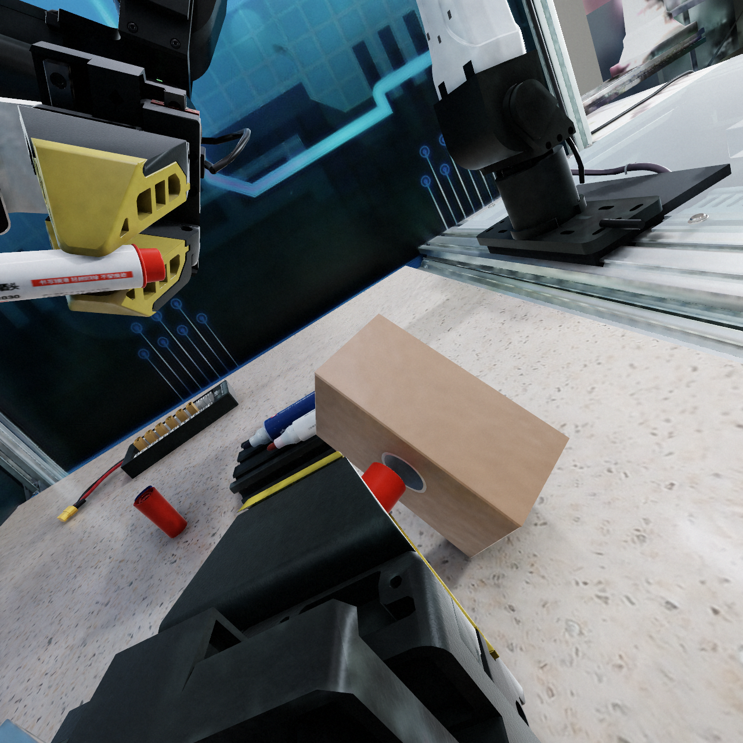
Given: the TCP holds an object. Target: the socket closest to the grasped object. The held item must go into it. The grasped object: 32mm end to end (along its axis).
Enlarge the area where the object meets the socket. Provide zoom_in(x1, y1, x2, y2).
zoom_in(340, 420, 440, 520)
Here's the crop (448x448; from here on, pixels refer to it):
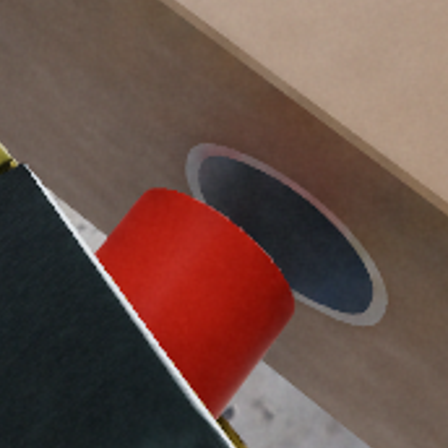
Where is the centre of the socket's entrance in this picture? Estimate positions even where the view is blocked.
(283, 235)
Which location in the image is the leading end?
(217, 254)
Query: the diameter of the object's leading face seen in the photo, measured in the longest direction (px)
193 px
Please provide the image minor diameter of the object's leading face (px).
69 px
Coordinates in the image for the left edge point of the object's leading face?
(143, 193)
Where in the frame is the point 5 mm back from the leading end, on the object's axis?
(181, 300)
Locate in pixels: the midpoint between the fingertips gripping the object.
(93, 337)
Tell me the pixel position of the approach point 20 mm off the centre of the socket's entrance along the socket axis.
(138, 423)
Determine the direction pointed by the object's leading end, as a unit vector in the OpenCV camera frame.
[0.60, -0.62, 0.50]
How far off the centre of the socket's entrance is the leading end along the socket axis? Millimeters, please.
6.1 mm
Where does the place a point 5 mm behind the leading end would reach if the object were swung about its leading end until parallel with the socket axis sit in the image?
(180, 300)
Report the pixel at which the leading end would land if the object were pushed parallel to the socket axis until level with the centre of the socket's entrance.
(260, 199)
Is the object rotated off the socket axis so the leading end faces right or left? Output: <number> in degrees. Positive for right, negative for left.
-1
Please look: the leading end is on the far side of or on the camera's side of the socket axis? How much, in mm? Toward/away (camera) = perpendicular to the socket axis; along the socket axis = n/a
camera's side, 2.8 mm
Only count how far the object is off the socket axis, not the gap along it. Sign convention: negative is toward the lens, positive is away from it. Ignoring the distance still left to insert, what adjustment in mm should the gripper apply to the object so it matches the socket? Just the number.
2.8
